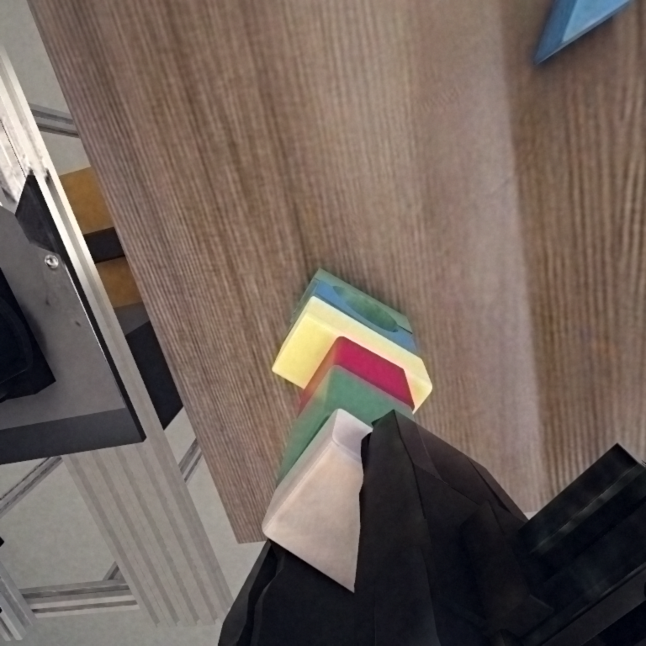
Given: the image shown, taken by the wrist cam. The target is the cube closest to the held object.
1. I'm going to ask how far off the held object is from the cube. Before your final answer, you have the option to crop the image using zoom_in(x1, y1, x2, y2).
zoom_in(220, 320, 510, 610)
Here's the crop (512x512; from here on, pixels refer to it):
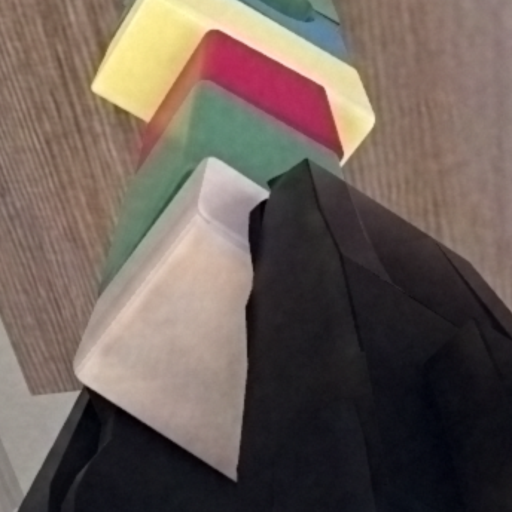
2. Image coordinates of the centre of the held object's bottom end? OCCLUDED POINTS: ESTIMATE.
(242, 285)
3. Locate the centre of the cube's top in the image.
(227, 285)
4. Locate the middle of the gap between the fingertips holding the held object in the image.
(246, 313)
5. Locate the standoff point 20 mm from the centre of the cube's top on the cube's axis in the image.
(222, 406)
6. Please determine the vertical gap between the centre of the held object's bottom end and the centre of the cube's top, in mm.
3.0 mm
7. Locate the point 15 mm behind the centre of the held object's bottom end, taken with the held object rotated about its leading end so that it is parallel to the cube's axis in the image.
(242, 375)
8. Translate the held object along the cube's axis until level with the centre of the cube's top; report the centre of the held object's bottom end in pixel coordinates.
(242, 270)
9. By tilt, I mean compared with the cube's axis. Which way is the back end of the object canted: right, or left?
It's canted left.
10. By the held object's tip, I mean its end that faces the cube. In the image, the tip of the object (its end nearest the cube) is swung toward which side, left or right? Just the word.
right
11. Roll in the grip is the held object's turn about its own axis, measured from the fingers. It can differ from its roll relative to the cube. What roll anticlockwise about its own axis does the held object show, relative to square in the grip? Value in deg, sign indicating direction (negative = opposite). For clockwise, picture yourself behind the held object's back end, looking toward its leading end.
1
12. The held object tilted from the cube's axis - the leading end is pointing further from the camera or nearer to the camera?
further
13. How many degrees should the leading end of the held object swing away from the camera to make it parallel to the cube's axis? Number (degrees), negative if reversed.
-4
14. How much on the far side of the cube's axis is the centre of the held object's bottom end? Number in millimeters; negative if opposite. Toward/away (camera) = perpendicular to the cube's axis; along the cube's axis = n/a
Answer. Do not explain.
-2.7
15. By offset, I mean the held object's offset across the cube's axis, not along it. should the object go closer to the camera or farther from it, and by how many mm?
farther from the camera, 2.7 mm
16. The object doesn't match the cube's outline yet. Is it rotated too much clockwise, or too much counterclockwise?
It's rotated too much clockwise.
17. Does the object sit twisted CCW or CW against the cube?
It sits twisted 2° CW.
